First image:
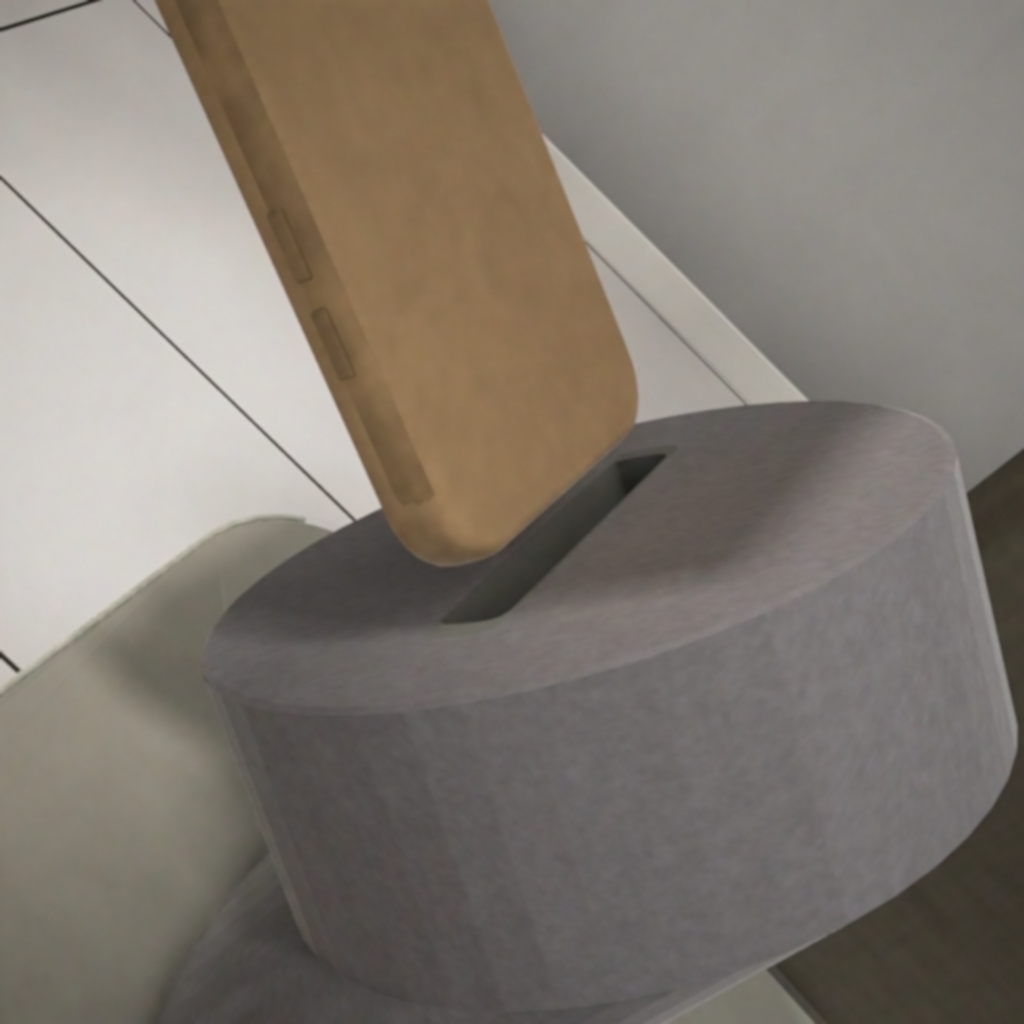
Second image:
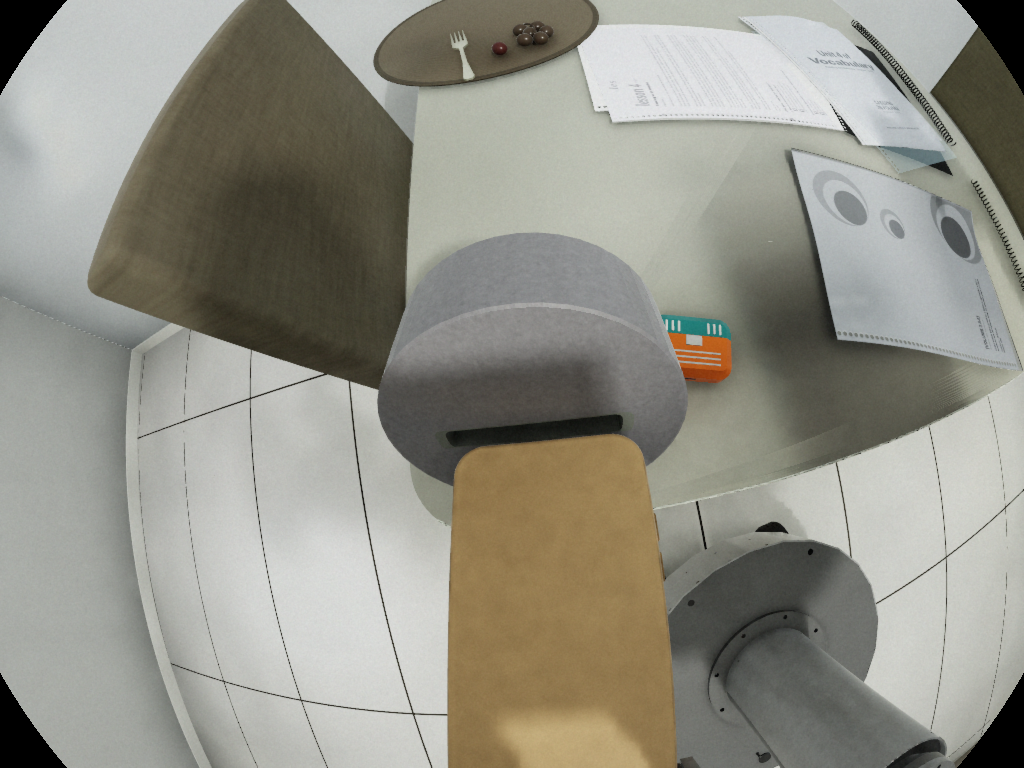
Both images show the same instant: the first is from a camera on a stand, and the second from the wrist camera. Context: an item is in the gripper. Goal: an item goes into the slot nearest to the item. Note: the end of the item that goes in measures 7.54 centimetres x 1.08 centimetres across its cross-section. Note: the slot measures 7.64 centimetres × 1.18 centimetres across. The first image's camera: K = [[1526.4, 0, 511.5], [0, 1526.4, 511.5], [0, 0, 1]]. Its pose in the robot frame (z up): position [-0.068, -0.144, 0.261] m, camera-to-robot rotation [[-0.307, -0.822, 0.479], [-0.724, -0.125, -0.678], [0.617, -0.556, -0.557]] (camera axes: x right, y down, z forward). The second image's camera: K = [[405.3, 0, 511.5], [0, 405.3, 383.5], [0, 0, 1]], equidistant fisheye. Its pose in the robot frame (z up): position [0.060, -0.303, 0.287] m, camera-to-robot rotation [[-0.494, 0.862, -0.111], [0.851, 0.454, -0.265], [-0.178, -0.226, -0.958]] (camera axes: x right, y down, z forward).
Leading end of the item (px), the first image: [550, 496]
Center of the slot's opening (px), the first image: [566, 529]
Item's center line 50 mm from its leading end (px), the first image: [432, 218]
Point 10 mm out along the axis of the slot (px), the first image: [550, 476]
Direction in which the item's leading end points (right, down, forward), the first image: [0.38, 0.90, 0.21]
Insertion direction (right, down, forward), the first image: [0.28, 0.92, 0.26]
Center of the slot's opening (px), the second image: [533, 431]
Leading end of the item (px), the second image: [547, 443]
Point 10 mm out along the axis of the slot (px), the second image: [533, 451]
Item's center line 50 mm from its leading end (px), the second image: [554, 566]
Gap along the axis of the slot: 8 mm
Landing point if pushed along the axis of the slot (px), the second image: [546, 427]
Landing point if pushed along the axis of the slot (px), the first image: [563, 541]
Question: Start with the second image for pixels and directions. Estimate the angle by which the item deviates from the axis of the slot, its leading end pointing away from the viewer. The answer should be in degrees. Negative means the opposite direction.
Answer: -6.4
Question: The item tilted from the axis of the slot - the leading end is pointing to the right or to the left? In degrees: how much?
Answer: Left, 1.5°
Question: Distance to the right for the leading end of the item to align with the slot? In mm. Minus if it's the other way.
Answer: -6
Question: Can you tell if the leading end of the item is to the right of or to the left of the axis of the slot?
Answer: Right
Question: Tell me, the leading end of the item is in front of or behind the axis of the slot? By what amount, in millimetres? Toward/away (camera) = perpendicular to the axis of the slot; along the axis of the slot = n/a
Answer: In front, 3 mm
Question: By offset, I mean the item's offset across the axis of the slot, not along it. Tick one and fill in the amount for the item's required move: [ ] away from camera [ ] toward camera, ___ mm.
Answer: Away from camera, 3 mm
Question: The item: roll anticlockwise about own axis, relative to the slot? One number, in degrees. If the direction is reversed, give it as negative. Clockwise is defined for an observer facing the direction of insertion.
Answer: -1.6
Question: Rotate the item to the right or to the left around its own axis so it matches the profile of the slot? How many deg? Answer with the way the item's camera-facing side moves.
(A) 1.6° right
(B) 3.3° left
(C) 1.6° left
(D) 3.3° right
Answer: C
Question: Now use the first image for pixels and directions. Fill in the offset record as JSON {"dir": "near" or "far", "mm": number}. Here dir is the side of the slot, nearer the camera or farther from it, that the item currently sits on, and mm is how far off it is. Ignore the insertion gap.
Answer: {"dir": "near", "mm": 6}
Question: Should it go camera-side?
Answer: No.
